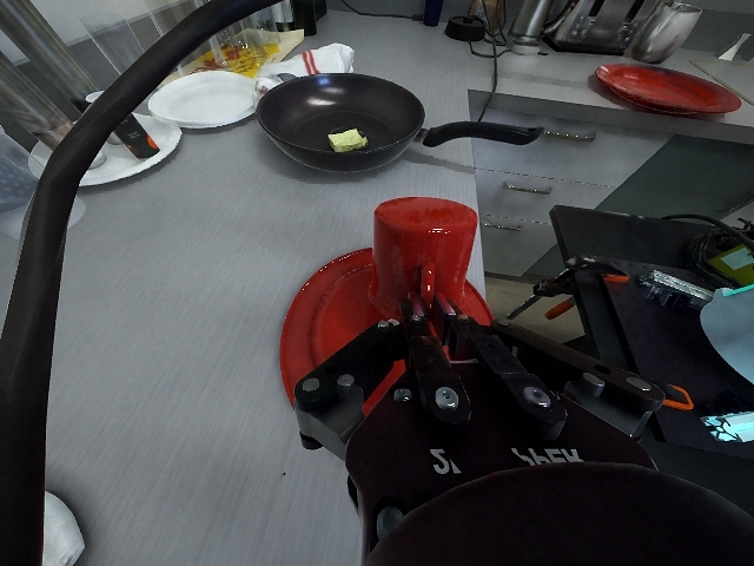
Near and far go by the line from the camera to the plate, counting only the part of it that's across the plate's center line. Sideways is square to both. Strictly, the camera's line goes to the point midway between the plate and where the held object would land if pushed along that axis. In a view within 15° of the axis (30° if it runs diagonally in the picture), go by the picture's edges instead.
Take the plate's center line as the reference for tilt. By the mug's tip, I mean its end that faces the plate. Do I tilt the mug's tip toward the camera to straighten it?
No.

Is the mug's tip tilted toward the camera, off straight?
Yes.

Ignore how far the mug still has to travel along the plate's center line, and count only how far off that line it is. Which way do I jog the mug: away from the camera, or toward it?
toward

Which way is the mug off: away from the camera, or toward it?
away

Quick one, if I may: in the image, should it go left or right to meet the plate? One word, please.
left

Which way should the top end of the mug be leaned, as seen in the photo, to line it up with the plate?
Right
